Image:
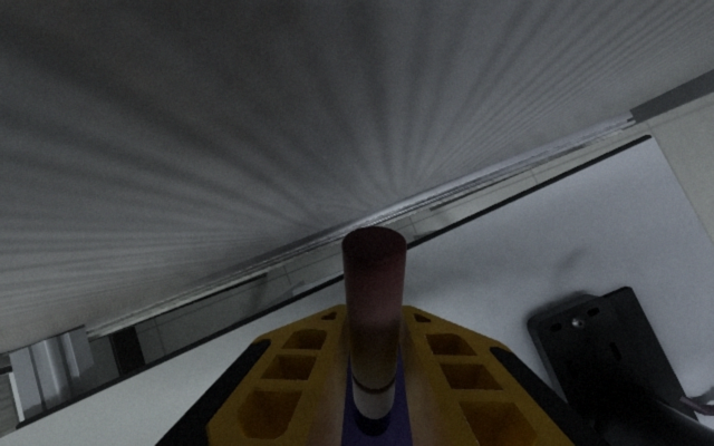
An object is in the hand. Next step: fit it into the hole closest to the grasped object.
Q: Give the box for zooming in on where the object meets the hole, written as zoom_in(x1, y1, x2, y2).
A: zoom_in(240, 216, 470, 446)
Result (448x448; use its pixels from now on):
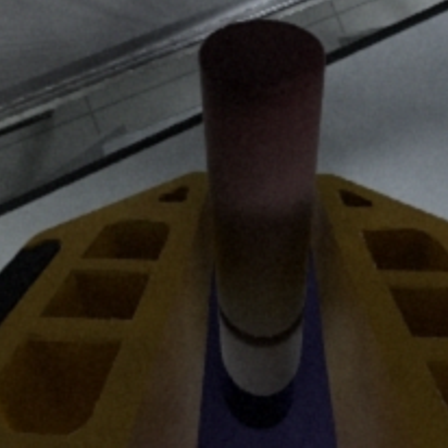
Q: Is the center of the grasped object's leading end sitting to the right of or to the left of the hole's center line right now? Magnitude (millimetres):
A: 0.5 mm left
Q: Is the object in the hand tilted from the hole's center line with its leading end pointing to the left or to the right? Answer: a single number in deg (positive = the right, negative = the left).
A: 4
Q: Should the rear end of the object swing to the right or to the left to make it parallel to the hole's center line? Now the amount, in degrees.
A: 4 deg right
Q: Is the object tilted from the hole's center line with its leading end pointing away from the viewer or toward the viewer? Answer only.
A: away
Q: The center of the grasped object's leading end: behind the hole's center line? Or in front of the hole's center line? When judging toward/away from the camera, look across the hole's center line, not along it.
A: in front
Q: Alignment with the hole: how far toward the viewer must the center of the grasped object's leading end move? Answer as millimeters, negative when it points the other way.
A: -2.1
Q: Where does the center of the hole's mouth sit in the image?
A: (257, 380)
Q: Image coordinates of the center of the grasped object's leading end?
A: (260, 347)
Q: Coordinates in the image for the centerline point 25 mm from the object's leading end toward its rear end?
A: (260, 288)
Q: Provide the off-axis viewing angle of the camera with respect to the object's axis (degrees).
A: 24
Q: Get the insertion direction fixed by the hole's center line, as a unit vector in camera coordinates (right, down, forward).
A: [-0.05, 0.90, 0.44]
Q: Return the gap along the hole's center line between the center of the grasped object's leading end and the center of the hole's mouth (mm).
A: 20.5
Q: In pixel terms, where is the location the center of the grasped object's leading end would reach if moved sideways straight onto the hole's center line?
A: (263, 338)
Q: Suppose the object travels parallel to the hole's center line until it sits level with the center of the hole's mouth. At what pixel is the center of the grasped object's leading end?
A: (254, 388)
